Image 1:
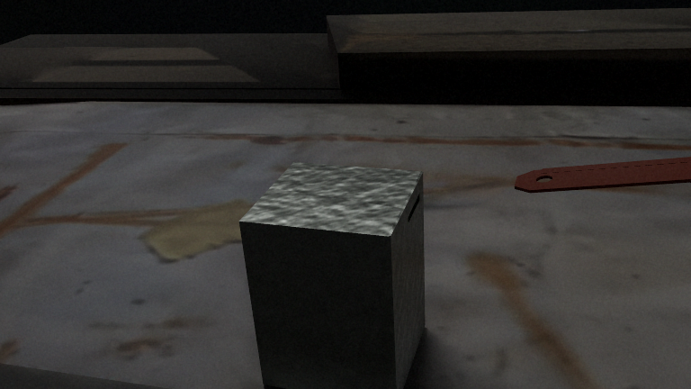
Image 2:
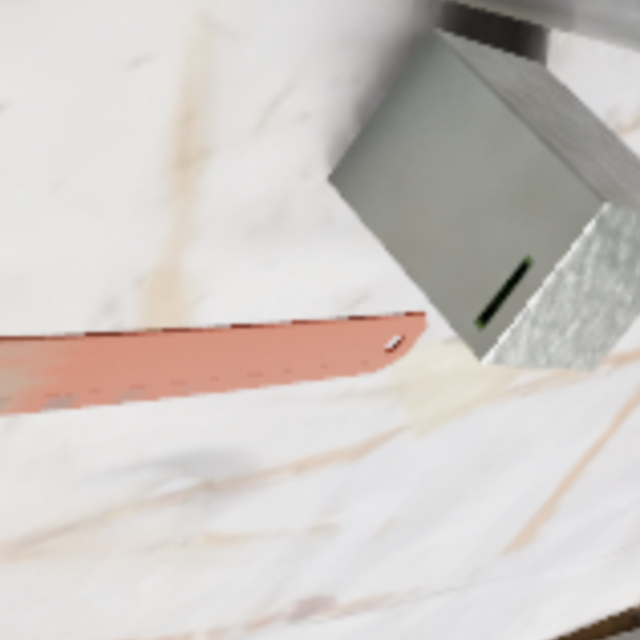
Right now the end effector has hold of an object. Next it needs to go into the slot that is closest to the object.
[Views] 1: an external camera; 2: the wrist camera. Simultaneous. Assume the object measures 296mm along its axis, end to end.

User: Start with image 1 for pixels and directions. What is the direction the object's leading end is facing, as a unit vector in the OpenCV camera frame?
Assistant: [-0.92, 0.07, 0.39]

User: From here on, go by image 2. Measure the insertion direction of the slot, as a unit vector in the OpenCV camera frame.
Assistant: [0.73, 0.20, 0.65]

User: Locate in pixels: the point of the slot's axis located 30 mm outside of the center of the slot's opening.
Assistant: x=396, y=279

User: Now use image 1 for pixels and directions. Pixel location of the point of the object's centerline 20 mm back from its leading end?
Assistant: x=599, y=176

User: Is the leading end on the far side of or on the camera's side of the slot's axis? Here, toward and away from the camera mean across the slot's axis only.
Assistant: far side

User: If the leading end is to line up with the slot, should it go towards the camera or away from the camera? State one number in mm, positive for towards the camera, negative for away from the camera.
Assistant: 2.8

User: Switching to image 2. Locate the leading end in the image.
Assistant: x=415, y=339

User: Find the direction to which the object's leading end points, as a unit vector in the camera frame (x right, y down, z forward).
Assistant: [0.63, 0.12, 0.77]

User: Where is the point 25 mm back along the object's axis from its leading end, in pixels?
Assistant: x=330, y=348

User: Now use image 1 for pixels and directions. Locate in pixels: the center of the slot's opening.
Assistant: x=413, y=208

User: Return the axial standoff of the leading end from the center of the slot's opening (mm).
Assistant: 25.0

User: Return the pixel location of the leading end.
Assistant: x=515, y=182

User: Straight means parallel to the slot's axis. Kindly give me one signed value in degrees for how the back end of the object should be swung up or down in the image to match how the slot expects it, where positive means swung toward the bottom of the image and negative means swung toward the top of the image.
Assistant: +8°

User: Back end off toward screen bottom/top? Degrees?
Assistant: Toward screen top, 8°

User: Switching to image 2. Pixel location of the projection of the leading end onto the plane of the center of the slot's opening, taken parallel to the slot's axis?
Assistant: x=504, y=346

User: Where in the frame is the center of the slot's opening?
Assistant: x=503, y=293

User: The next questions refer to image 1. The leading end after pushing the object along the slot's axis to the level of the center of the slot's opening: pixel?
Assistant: x=418, y=175

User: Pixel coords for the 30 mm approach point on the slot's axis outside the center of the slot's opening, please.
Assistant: x=532, y=218

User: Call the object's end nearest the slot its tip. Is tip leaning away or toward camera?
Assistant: away

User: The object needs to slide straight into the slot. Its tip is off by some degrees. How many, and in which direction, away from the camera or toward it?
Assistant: 6 degrees, away from the camera.
